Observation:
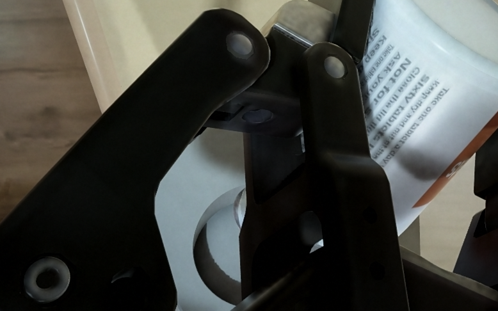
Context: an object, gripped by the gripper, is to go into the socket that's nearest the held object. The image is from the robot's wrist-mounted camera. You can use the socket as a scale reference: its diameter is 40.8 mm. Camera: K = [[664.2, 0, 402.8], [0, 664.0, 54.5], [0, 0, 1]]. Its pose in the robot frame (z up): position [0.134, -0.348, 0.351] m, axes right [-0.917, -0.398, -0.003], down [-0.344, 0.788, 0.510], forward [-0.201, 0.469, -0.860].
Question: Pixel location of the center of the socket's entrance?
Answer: x=258, y=242
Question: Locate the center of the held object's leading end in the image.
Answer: x=291, y=227
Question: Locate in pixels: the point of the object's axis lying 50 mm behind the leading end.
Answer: x=382, y=112
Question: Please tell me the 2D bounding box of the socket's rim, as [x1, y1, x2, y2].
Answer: [192, 183, 321, 308]
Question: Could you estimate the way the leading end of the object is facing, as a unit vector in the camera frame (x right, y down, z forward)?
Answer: [-0.56, 0.72, 0.41]
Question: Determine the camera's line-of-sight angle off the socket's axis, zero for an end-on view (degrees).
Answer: 19°
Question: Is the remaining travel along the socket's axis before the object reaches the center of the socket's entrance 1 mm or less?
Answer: no
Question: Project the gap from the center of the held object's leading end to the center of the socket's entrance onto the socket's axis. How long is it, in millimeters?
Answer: 21 mm
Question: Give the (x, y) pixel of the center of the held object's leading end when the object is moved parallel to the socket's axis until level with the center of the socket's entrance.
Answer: x=283, y=249
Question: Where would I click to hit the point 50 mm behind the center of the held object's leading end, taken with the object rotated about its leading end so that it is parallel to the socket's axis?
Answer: x=318, y=156
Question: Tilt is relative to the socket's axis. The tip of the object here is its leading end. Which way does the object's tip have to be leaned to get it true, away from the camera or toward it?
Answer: Away
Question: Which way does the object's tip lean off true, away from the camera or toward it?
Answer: Toward
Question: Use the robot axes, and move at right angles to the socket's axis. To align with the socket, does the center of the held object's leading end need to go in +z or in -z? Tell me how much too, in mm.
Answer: -z, 1 mm
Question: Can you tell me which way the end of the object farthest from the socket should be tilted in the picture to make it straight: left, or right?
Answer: Left
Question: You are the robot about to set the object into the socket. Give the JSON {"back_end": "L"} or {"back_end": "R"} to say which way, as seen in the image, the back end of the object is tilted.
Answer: {"back_end": "R"}
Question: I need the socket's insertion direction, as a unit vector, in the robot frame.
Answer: [-0.11, 0.91, -0.40]
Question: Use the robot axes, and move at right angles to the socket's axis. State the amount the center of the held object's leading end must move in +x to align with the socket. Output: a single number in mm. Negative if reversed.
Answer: 8
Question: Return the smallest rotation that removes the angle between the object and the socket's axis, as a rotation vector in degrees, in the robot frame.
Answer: [-25, 4, 16]
